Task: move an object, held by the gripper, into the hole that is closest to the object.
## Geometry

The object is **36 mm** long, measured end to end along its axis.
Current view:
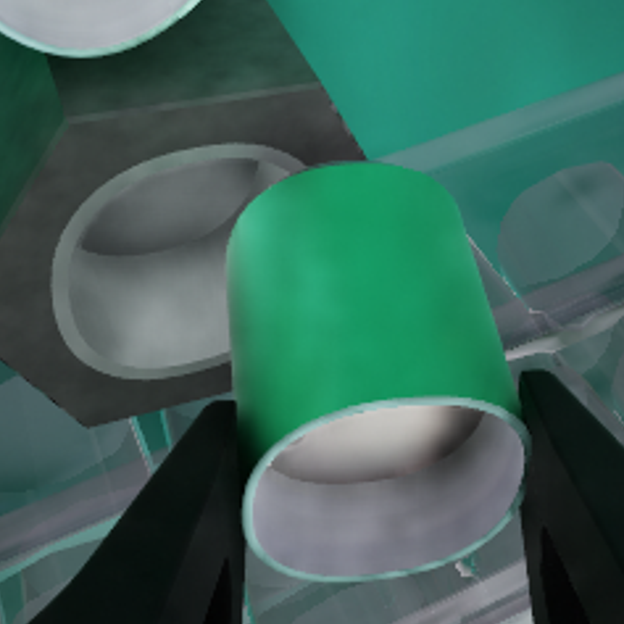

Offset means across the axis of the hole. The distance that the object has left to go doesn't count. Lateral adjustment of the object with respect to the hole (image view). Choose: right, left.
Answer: Left

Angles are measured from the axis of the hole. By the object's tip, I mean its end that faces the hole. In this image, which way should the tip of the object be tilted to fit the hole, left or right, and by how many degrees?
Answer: Left, 14 degrees

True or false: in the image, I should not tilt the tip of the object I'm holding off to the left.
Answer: False

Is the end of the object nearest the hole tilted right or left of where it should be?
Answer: right
